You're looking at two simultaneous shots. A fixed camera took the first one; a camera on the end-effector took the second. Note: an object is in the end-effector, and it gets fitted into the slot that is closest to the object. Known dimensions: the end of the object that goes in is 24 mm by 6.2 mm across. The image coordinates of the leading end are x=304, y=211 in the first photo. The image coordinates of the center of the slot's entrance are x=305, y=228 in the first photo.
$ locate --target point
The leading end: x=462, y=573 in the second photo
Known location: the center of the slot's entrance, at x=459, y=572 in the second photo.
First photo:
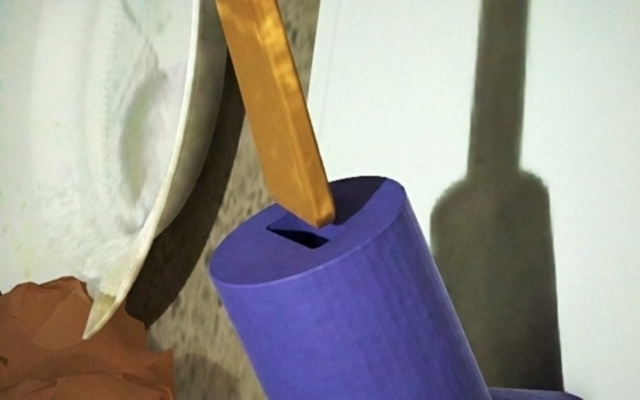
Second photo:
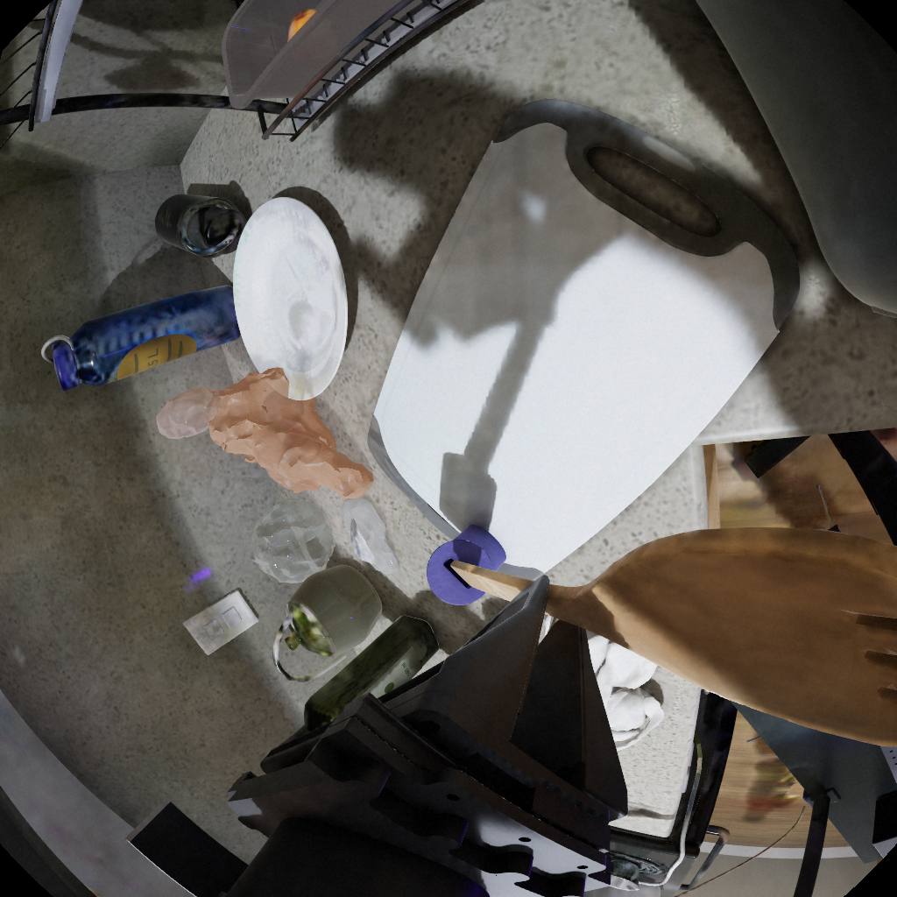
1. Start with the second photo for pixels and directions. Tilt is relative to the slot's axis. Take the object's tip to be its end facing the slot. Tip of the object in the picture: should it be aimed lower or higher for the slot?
lower
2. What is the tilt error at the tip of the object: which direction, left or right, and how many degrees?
Left, 10°
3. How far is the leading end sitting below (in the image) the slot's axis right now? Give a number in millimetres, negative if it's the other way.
1
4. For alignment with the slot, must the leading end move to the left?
Yes
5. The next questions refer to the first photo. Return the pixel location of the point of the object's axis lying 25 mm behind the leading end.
x=278, y=119
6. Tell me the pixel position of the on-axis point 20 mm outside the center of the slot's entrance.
x=273, y=154
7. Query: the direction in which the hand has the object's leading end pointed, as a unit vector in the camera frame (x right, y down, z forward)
[0.23, 0.84, 0.49]
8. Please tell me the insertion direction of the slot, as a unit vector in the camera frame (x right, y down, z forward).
[0.37, 0.86, 0.35]
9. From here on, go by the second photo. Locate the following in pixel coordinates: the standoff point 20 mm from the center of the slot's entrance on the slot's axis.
x=460, y=571
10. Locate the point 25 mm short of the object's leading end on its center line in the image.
x=470, y=575
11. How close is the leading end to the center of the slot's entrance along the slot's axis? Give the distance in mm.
4 mm
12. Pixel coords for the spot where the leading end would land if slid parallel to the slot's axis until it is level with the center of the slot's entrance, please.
x=462, y=573
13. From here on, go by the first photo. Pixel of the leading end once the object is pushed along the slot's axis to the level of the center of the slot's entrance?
x=311, y=227
